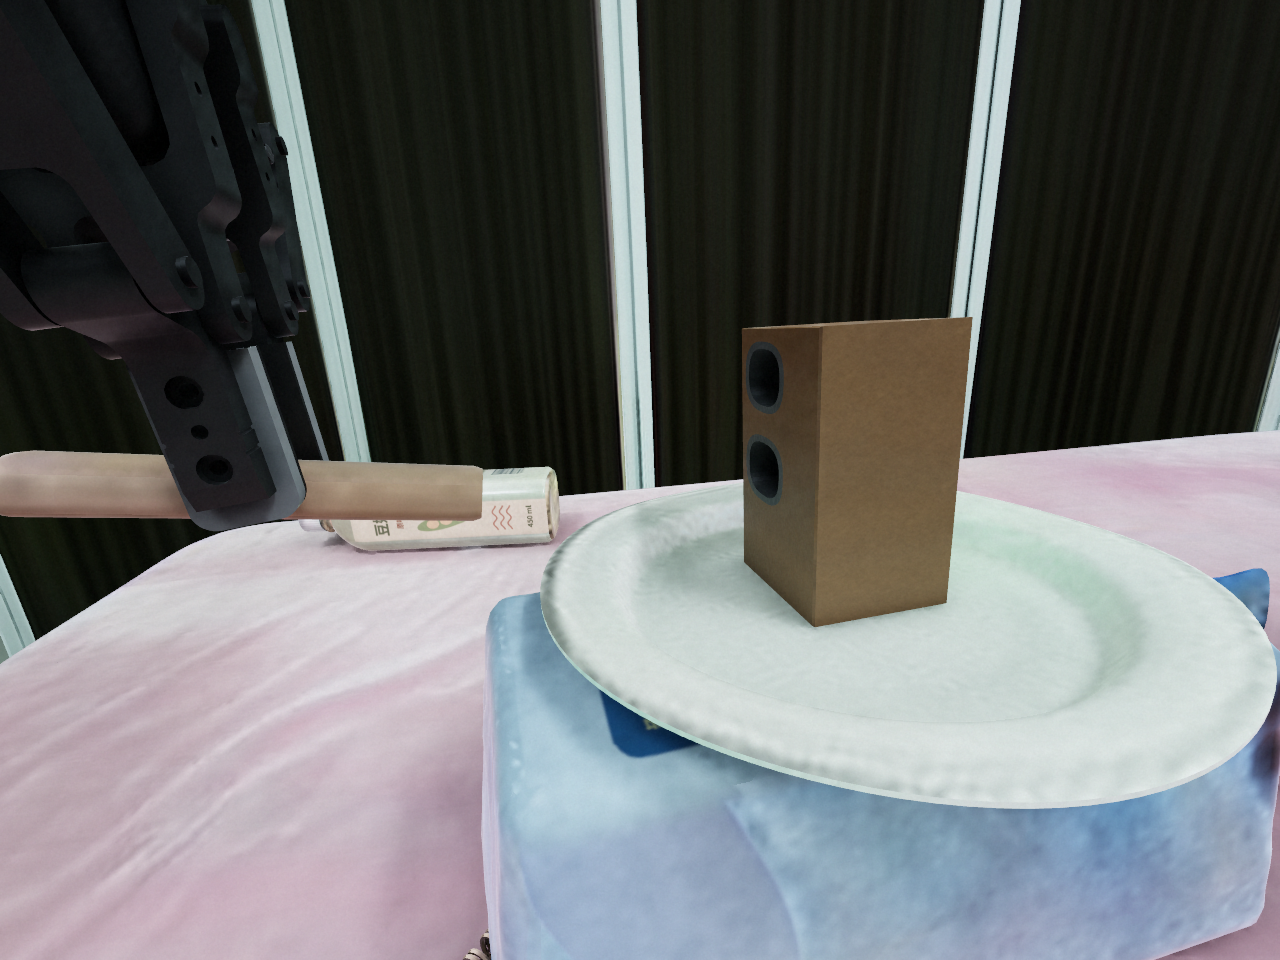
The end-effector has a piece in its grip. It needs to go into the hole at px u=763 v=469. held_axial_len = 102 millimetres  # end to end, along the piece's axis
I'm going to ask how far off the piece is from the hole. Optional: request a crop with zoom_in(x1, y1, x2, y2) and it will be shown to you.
zoom_in(150, 90, 880, 820)
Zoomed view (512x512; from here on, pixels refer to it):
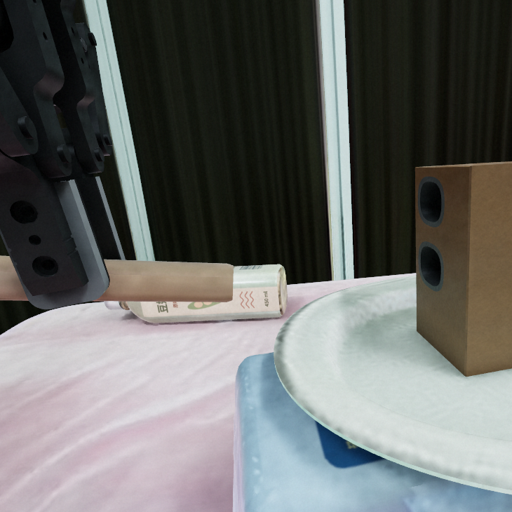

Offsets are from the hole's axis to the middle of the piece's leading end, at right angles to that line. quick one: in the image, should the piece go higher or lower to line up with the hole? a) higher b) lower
b

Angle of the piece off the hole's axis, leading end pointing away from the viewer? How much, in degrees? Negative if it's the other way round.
5

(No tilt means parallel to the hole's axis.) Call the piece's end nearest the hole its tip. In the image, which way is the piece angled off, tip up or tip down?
Tip down

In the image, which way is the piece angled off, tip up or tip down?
Tip down

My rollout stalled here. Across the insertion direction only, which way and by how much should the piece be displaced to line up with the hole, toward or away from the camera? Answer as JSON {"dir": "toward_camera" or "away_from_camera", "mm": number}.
{"dir": "away_from_camera", "mm": 11}

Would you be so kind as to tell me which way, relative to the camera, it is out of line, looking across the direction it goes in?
Toward the camera
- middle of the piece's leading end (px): (232, 282)
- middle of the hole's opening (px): (430, 266)
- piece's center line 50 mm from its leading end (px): (85, 279)
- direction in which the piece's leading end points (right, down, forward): [0.96, 0.03, 0.28]
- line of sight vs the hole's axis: 66°
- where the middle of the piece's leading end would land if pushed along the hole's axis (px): (440, 259)
